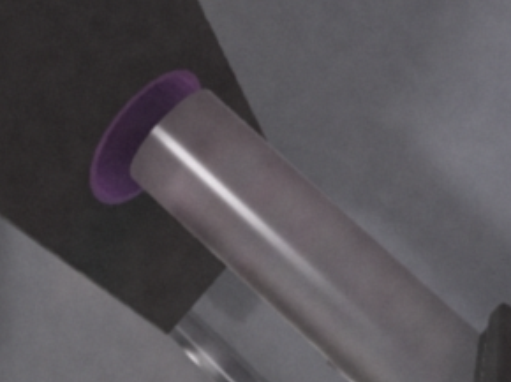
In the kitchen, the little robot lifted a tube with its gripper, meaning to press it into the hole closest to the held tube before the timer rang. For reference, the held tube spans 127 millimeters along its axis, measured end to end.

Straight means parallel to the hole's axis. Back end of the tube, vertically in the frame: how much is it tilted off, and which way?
4°, down
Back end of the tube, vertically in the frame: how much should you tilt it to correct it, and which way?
4°, up
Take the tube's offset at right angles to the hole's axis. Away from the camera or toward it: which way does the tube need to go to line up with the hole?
away
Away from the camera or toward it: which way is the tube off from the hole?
toward
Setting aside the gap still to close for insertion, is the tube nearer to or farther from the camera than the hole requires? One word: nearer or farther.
nearer
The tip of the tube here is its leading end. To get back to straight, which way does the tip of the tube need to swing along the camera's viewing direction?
Away from the camera
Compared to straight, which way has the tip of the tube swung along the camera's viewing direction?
Toward the camera
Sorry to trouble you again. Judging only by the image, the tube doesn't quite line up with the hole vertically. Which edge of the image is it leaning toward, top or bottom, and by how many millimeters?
Top, 3 mm
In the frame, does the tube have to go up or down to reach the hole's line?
It has to go down in the frame.
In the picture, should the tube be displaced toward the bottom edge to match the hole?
Yes
